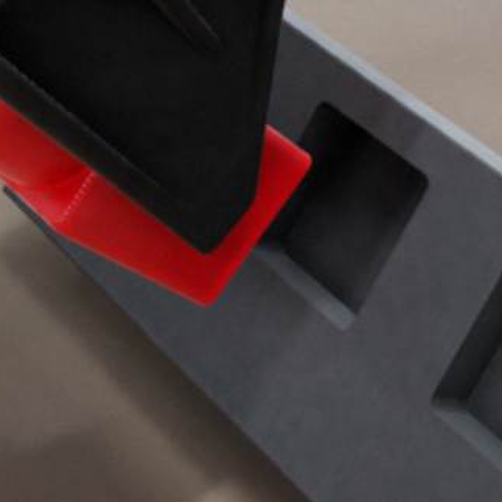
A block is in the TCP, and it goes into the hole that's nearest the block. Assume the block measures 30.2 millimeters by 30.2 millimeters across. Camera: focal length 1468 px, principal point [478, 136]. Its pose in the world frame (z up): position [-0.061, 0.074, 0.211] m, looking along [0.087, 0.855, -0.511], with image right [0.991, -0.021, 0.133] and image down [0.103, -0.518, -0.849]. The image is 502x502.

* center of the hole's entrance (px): [333, 212]
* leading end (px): [211, 194]
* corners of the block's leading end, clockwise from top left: [214, 86], [316, 160], [208, 311], [112, 226]
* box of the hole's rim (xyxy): [242, 97, 432, 334]
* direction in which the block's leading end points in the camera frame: [0.47, 0.40, 0.79]
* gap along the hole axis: 3.13 cm
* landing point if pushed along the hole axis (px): [329, 221]
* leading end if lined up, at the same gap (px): [215, 184]
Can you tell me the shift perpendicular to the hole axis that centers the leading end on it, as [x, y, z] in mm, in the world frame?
[0.5, 0.8, 1.6]
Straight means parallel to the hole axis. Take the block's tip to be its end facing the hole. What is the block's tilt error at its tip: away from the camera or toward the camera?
The tip is off by 2.1° away from the camera.
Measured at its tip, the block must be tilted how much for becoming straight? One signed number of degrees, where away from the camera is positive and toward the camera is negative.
-2.1°
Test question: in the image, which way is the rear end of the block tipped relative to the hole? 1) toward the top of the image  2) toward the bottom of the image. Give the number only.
1
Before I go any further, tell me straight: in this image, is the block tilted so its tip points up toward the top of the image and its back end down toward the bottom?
No
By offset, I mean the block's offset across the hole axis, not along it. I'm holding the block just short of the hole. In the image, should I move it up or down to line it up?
up
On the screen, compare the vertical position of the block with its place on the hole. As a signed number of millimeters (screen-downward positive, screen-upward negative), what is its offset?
+1.8 mm
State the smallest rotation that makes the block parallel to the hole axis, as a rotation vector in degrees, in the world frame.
[9, -9, 2]
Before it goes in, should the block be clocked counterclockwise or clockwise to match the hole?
clockwise
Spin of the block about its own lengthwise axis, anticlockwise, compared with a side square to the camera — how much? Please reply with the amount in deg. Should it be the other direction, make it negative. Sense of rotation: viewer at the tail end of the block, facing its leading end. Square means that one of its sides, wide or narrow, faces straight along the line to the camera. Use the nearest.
-5.4
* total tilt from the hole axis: 13.0°
